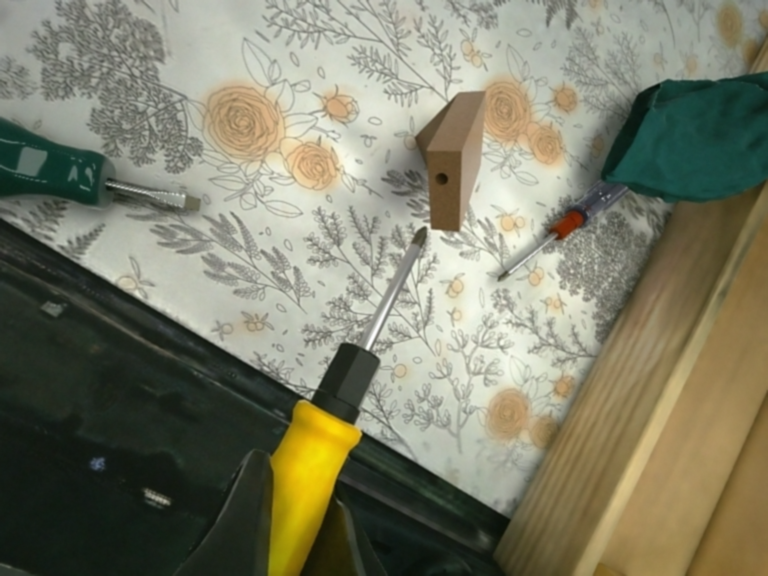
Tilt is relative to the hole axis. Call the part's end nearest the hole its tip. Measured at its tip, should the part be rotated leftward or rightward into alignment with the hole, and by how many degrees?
Leftward, 3°
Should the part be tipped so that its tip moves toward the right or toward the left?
Its tip should move toward the left.
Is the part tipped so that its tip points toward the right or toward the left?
Its tip points toward the right.
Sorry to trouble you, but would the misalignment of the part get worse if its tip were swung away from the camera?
No
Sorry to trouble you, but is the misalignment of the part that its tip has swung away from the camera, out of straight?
No
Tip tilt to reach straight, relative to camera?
16° away from the camera.
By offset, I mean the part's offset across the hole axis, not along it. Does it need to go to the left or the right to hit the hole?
left
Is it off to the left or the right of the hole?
right
